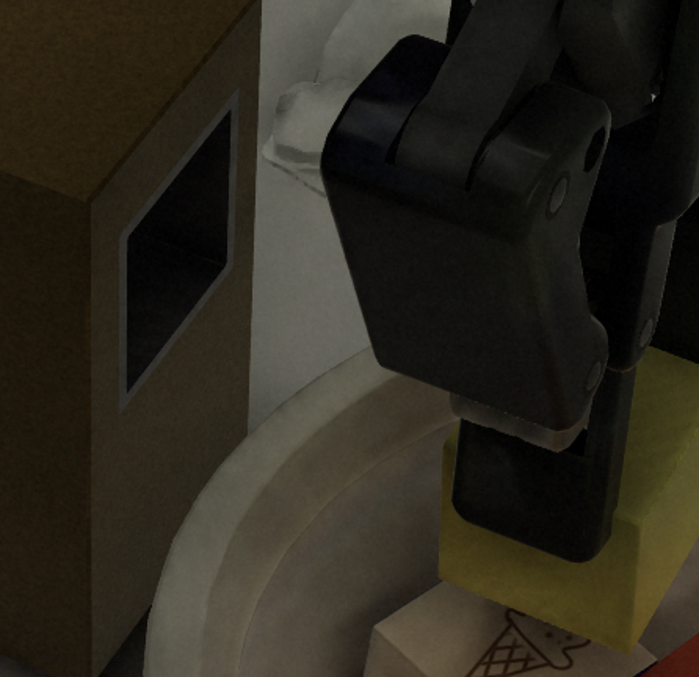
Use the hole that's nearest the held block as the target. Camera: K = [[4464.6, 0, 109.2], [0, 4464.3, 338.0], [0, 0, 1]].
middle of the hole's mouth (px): (178, 251)
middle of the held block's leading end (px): (485, 439)
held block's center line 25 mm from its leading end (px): (647, 503)
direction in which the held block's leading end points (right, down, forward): [-0.88, -0.35, 0.34]
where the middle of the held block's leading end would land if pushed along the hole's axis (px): (133, 304)
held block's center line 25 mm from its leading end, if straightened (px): (647, 502)
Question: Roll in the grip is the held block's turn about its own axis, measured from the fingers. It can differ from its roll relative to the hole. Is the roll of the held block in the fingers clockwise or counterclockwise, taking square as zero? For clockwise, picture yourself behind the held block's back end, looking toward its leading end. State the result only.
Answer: counterclockwise
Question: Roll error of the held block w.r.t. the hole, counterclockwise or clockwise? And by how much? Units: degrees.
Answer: counterclockwise, 5 degrees
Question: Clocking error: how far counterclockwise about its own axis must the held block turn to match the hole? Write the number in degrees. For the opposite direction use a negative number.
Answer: -5
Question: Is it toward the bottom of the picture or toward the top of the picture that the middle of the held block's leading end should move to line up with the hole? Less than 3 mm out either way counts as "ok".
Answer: up
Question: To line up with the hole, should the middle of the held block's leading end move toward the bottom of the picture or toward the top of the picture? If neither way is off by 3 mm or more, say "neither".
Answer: up
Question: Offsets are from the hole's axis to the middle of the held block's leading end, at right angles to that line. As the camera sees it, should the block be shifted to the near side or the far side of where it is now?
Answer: the far side
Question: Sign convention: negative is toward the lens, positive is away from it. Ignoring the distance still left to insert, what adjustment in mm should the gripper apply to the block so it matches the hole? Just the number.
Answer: 10
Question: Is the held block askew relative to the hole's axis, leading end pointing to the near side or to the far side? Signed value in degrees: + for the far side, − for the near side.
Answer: 0
